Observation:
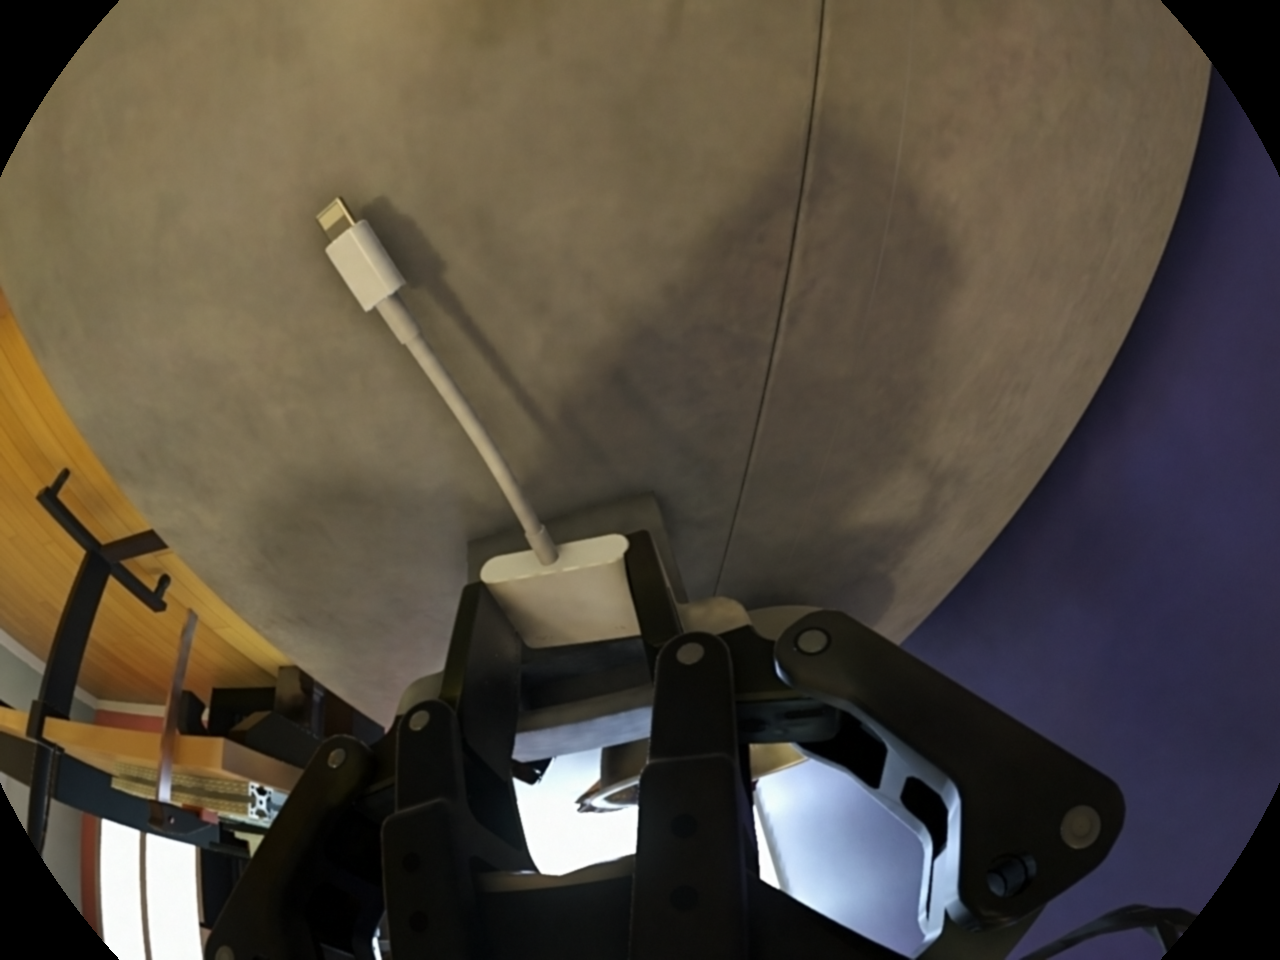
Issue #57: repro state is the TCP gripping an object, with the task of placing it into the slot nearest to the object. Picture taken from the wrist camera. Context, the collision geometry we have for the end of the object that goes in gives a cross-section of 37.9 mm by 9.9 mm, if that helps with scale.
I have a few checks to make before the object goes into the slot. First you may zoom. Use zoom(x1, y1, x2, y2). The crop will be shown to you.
zoom(140, 30, 870, 760)
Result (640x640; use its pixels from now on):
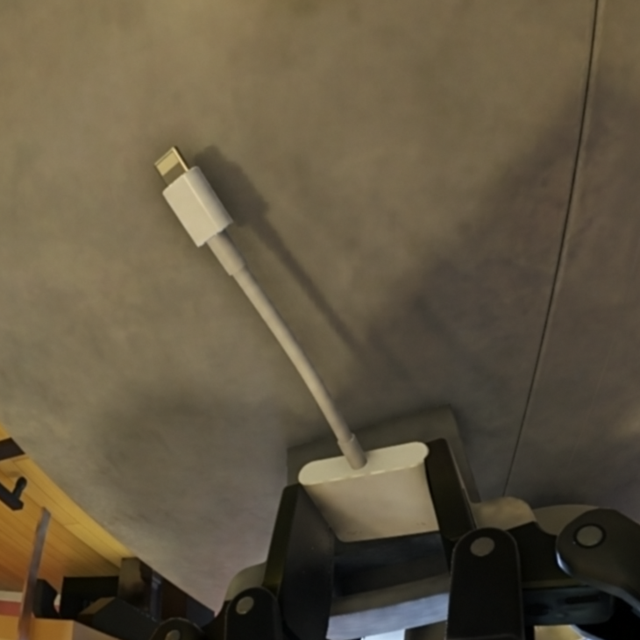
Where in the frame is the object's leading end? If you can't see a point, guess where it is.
(394, 526)
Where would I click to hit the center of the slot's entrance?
(385, 566)
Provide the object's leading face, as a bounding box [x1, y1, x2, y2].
[338, 507, 455, 543]
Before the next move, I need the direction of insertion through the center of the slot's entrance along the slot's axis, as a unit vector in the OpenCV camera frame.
[0.16, 0.65, 0.75]
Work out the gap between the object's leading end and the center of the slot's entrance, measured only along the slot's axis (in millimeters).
4.9 mm
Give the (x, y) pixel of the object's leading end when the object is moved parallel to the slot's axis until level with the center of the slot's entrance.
(398, 532)
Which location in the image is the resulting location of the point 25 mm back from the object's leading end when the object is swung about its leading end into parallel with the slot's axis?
(370, 487)
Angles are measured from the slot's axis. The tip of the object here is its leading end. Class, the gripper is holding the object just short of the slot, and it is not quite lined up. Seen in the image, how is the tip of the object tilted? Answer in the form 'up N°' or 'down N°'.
down 12°
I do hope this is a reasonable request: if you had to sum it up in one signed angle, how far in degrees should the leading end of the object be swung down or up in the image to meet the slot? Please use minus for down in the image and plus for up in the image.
+12°
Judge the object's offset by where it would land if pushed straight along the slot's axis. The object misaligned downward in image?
No
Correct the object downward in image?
Yes
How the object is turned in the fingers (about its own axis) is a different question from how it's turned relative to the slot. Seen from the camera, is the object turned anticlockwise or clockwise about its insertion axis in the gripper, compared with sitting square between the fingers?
Clockwise
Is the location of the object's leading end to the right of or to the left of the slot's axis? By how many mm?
Right, 3.6 mm
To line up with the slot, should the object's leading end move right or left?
Left
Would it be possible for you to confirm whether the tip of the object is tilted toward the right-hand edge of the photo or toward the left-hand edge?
It is tilted toward the right-hand edge.
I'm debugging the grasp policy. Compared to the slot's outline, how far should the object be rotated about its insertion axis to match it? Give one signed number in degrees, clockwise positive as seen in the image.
-11°
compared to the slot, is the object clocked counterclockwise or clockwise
clockwise
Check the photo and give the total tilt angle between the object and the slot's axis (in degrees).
14°
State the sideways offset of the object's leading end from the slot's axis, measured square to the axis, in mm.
11.7 mm
